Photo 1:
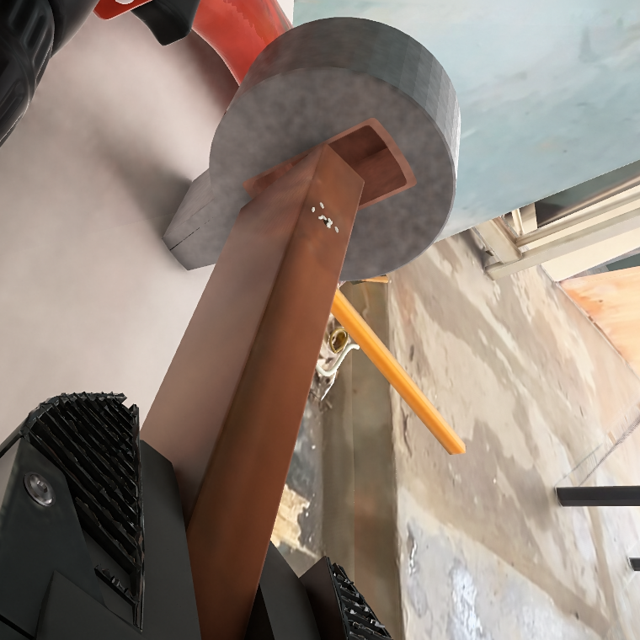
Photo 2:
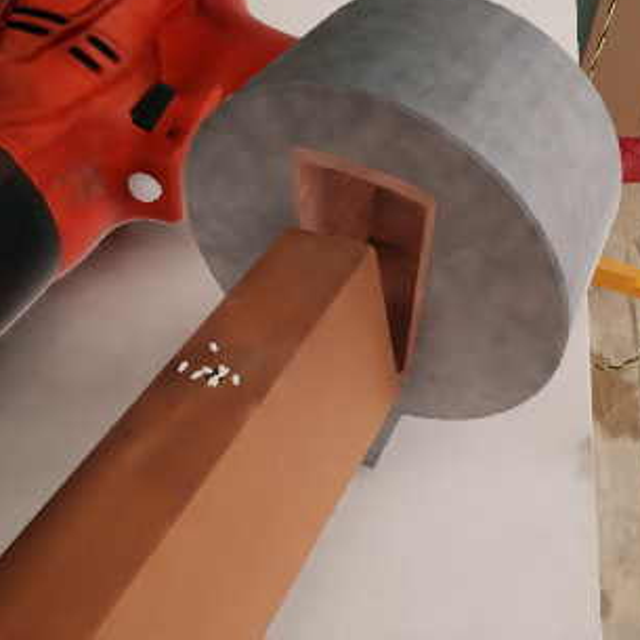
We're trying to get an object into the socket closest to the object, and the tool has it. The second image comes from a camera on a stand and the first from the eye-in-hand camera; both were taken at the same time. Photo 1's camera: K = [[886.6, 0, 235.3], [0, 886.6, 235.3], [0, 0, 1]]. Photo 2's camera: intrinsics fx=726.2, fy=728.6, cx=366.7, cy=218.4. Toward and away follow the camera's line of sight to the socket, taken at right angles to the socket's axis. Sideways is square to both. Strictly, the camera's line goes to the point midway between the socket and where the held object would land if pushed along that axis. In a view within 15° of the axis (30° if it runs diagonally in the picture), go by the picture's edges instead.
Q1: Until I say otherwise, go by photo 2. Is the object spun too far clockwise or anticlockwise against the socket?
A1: anticlockwise
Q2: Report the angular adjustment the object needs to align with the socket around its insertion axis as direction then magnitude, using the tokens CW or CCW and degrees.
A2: CW 12
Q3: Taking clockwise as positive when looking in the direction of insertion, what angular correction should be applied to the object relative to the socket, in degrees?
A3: 12°
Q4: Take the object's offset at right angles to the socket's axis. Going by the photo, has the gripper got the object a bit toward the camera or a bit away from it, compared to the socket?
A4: A bit away from the camera, 9.3 mm.
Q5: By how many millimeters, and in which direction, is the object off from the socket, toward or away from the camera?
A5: 9.3 mm away from the camera
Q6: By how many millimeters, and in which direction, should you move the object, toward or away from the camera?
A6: 9.3 mm toward the camera
